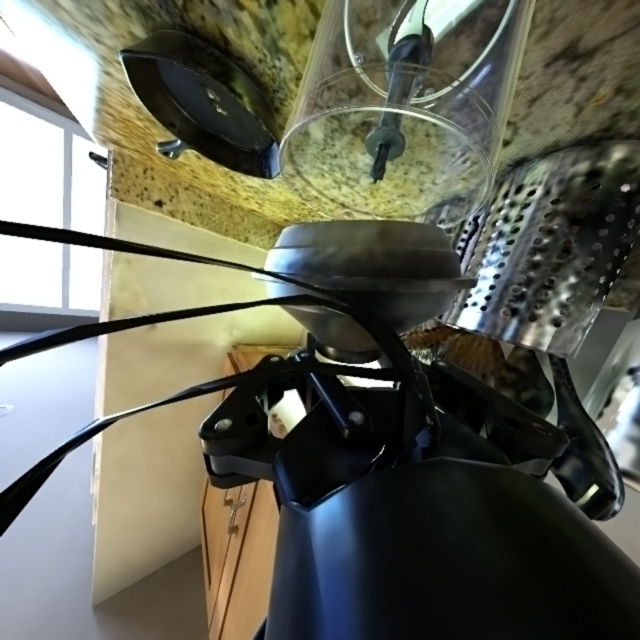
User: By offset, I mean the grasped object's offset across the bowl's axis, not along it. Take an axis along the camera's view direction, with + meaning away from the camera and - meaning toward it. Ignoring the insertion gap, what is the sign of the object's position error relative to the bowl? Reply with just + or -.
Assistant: -

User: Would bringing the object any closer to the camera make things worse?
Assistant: Yes

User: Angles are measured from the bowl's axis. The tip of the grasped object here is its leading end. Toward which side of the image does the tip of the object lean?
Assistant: Left

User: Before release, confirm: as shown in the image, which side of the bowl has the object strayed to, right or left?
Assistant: Left

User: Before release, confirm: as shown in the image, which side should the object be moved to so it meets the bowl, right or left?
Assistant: Right

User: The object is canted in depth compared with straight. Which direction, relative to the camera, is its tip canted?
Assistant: Toward the camera

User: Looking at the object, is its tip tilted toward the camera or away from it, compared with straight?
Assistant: toward

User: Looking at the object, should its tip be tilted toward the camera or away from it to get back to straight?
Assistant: away
